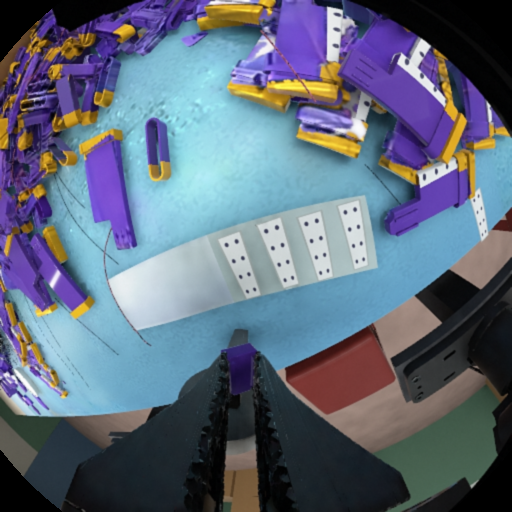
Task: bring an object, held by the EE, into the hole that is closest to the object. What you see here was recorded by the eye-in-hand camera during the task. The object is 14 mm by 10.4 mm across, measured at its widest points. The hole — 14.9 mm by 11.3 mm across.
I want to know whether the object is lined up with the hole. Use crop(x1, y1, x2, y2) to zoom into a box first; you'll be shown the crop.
crop(190, 330, 290, 430)
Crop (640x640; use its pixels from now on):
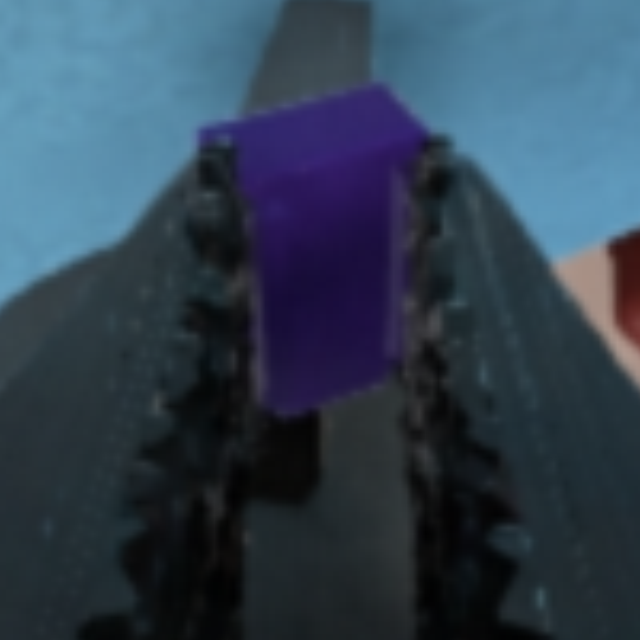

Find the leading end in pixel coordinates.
(314, 375)

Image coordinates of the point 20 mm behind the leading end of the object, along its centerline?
(313, 174)

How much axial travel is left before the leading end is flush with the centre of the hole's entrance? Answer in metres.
0.013 m

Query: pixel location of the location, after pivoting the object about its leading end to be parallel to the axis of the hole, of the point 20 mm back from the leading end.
(311, 193)

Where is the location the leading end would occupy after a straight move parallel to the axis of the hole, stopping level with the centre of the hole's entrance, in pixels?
(315, 466)

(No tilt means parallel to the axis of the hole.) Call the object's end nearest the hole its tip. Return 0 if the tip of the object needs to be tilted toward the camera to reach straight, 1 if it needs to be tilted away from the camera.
1

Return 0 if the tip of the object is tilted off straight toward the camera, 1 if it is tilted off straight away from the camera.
0

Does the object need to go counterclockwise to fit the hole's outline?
No

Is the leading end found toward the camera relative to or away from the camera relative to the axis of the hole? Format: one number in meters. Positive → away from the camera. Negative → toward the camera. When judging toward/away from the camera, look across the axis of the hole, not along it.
-0.003

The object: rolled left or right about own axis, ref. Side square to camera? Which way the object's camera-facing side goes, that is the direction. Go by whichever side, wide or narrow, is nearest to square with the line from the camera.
Right

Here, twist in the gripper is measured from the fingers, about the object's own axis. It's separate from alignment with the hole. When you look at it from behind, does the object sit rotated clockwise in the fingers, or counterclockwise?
counterclockwise

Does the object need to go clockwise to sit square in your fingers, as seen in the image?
Yes
